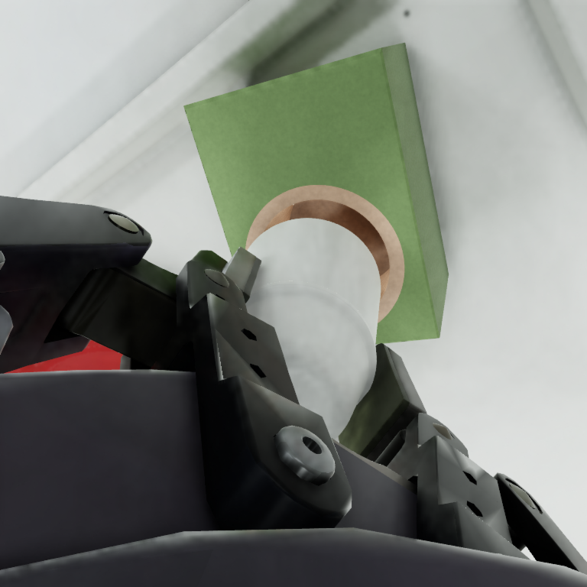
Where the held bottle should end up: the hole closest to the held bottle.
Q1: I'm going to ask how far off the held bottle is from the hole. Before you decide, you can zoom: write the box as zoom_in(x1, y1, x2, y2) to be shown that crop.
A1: zoom_in(110, 130, 450, 470)
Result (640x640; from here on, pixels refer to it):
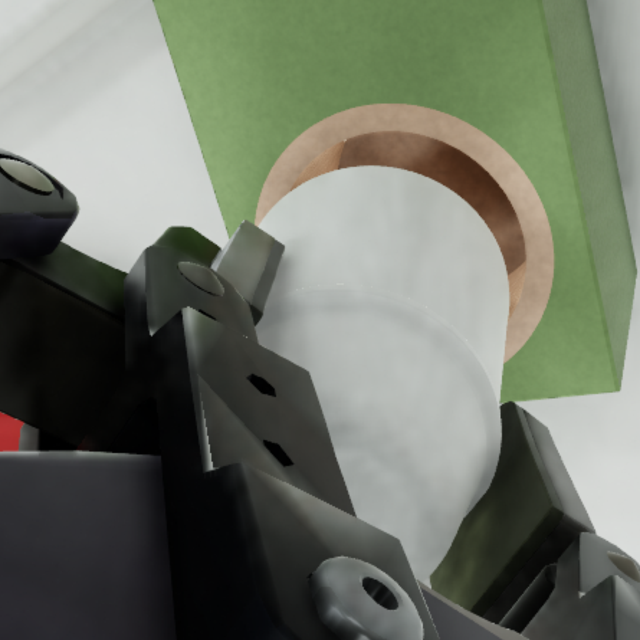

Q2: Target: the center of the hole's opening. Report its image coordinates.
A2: (398, 255)

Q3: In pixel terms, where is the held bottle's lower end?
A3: (373, 295)

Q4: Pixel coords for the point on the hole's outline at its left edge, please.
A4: (278, 242)

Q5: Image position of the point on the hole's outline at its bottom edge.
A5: (395, 367)

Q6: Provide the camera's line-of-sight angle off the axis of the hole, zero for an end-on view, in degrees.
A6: 25.9°

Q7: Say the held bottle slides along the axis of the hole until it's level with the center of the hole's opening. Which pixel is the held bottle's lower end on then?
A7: (398, 258)

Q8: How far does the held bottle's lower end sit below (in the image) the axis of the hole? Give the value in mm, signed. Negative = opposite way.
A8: 0.5

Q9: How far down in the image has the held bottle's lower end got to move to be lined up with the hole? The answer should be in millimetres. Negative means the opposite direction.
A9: -0.5

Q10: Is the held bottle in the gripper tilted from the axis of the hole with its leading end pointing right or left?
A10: Left

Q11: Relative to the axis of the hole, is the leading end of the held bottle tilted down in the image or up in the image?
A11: Down

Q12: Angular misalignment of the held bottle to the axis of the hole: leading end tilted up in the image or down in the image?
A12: Down
